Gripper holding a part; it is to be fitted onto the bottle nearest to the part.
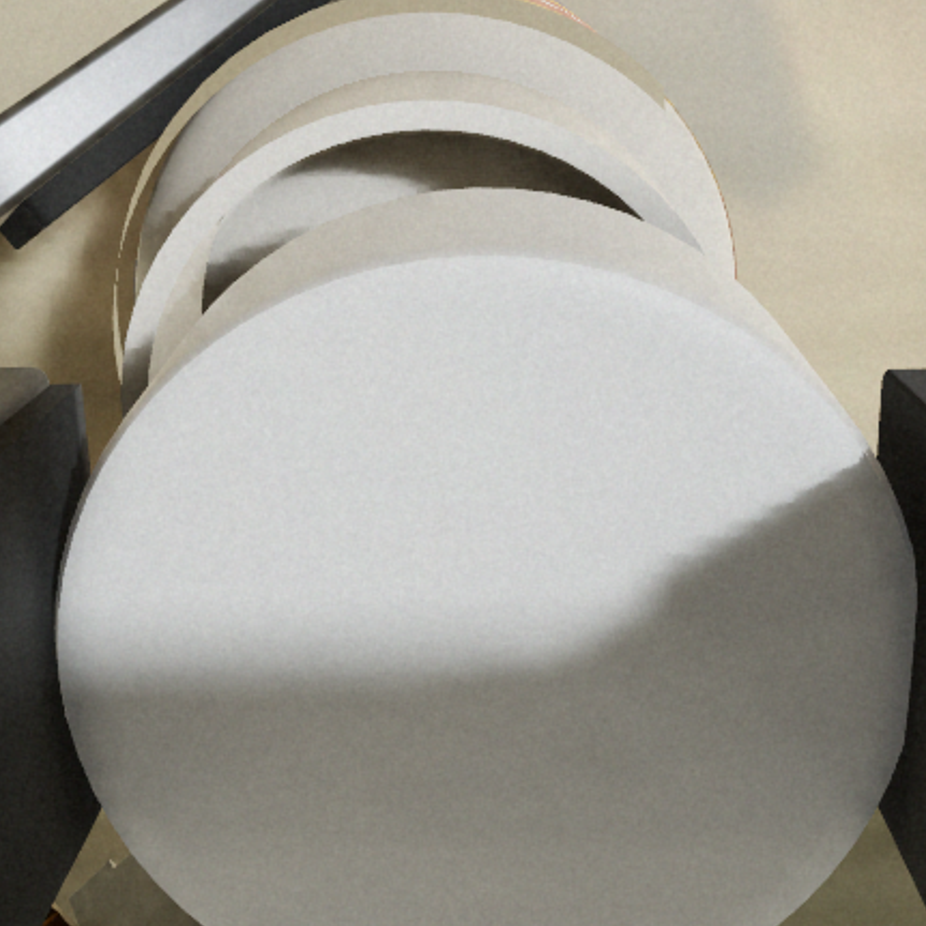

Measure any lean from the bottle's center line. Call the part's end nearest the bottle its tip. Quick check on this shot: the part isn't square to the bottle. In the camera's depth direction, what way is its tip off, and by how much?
Away from the camera, 2°

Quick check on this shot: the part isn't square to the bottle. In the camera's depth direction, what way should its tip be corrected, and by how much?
Toward the camera, 2°

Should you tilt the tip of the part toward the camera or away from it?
toward

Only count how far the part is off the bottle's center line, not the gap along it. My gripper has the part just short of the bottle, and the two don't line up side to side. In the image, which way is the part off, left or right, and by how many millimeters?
Right, 4.0 mm

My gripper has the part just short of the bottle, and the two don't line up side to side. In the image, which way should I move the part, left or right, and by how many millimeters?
Left, 4.0 mm

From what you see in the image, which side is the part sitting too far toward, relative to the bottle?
The right

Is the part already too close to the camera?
No

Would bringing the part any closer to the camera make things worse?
No

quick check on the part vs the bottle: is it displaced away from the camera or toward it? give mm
away from the camera, 8.0 mm
